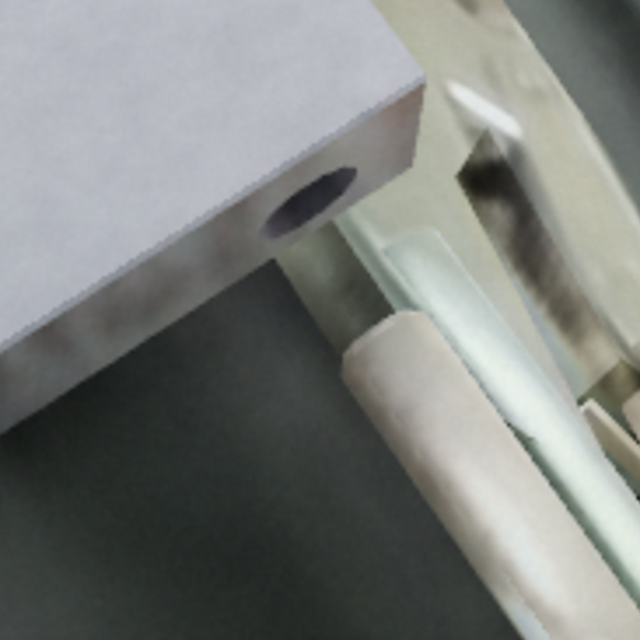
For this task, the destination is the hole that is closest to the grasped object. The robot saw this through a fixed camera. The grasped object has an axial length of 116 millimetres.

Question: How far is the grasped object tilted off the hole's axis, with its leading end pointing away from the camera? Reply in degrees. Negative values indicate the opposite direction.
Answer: 0
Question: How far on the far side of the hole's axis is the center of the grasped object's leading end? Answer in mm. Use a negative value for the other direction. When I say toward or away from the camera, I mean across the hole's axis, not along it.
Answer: 7.5
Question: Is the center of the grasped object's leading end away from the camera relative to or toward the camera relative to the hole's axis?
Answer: away
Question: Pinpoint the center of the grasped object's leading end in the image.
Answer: [375, 334]
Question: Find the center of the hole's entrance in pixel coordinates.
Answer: [308, 203]
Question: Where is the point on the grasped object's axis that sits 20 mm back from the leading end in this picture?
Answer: [498, 508]
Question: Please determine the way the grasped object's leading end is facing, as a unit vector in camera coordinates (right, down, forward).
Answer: [-0.58, -0.77, 0.28]
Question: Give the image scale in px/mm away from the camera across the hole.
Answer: 2.8
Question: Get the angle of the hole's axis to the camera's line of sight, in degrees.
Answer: 75
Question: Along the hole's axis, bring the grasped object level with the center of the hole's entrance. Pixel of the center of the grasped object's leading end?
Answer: [303, 231]
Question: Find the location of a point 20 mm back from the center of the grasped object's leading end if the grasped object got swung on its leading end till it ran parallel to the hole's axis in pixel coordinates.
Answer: [498, 507]
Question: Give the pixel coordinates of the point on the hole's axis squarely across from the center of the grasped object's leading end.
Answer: [383, 308]
